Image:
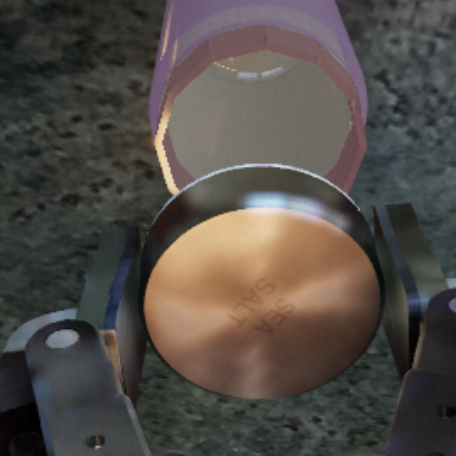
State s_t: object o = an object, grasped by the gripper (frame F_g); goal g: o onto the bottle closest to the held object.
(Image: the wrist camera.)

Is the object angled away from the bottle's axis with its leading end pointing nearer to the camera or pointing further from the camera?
nearer

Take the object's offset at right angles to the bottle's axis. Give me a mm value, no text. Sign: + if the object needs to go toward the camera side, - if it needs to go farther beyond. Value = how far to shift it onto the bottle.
24

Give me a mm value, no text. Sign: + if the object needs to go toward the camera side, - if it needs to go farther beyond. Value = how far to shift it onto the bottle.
24
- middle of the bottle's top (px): (261, 144)
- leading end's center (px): (258, 266)
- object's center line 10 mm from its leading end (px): (261, 296)
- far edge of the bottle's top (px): (267, 235)
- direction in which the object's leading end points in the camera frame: [-0.03, -0.52, 0.85]
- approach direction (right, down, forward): [-0.01, -0.50, 0.87]
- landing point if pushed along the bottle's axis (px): (257, 256)
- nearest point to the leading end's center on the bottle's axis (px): (261, 153)
